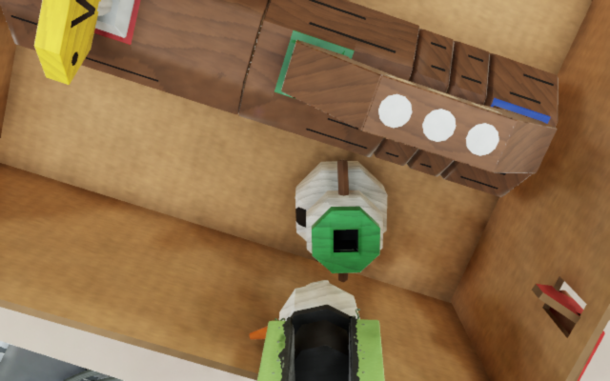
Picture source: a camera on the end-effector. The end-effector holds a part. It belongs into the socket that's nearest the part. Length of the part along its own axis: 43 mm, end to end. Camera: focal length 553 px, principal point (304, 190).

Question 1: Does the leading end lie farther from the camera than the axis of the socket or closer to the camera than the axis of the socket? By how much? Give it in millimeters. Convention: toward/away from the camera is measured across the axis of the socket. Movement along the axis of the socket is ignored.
10 mm farther
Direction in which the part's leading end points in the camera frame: [0.01, -0.38, 0.93]
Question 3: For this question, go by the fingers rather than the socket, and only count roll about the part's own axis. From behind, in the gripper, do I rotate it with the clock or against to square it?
with
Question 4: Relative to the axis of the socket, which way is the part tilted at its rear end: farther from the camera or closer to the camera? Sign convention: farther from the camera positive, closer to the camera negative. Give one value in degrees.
4.2
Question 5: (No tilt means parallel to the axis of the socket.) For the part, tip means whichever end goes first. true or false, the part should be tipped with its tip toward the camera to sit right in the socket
false
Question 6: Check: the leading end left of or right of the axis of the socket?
Left
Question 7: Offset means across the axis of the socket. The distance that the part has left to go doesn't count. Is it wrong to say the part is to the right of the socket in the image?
Yes
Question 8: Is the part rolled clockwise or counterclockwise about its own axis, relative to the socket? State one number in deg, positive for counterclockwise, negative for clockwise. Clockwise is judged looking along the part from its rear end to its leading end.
13.4
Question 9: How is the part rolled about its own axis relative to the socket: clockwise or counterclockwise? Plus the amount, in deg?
13.4° counterclockwise
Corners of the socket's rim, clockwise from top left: (331, 229), (360, 229), (360, 255), (332, 255)
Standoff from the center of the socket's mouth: 15 mm
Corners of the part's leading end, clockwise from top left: (307, 281), (326, 277), (331, 293), (312, 297)
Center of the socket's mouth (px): (345, 242)
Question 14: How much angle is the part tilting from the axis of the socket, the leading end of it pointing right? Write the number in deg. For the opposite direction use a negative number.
0.9
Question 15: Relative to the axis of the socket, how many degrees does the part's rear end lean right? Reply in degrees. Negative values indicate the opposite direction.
-0.9
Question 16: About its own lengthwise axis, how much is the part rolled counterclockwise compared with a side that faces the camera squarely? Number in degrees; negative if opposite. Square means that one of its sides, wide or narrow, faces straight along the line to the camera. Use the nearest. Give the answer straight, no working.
13.3
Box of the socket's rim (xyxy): [331, 229, 360, 255]
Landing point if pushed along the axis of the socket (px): (318, 268)
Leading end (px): (319, 287)
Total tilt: 4.2°
